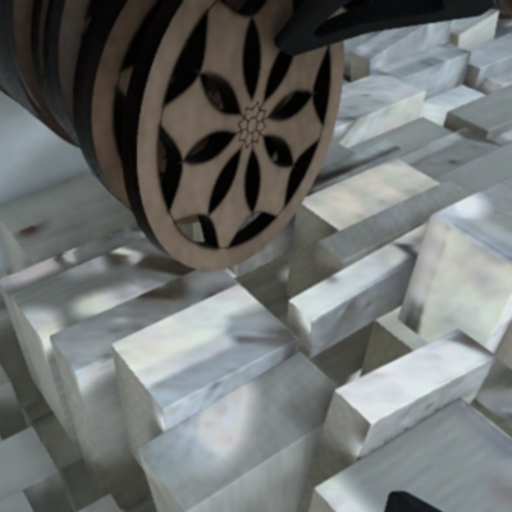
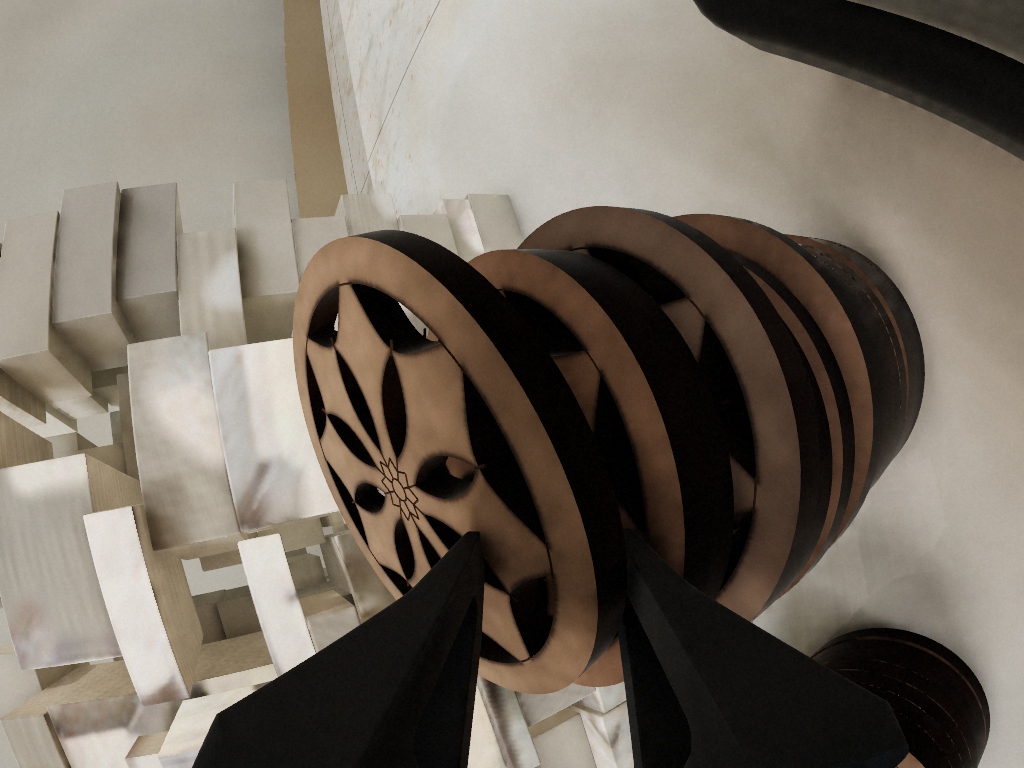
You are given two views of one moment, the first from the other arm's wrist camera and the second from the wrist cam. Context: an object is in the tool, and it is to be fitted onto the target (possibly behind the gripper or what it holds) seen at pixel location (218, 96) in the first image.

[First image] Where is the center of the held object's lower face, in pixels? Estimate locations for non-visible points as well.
[235, 120]
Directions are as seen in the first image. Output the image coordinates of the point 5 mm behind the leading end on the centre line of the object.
[244, 123]
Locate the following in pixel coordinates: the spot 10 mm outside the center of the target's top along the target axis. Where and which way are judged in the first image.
[230, 104]
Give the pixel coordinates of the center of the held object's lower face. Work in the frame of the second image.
[427, 475]
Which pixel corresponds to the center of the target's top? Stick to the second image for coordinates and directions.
[509, 480]
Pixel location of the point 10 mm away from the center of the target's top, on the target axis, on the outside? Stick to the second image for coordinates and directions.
[480, 488]
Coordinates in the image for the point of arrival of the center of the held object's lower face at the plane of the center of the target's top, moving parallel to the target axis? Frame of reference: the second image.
[503, 456]
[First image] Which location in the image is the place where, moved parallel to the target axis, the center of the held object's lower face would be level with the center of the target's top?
[205, 100]
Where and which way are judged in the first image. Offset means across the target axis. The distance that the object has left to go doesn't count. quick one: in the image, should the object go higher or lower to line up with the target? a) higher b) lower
a
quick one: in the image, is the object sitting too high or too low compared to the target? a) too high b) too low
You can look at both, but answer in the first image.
b
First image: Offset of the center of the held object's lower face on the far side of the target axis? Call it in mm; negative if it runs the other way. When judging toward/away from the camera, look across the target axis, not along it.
-6.0
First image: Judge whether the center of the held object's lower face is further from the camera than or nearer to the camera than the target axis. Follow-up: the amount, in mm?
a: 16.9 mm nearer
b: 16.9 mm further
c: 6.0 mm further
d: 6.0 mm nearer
d
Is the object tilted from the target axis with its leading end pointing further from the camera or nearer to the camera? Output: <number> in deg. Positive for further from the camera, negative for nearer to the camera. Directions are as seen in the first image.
-6
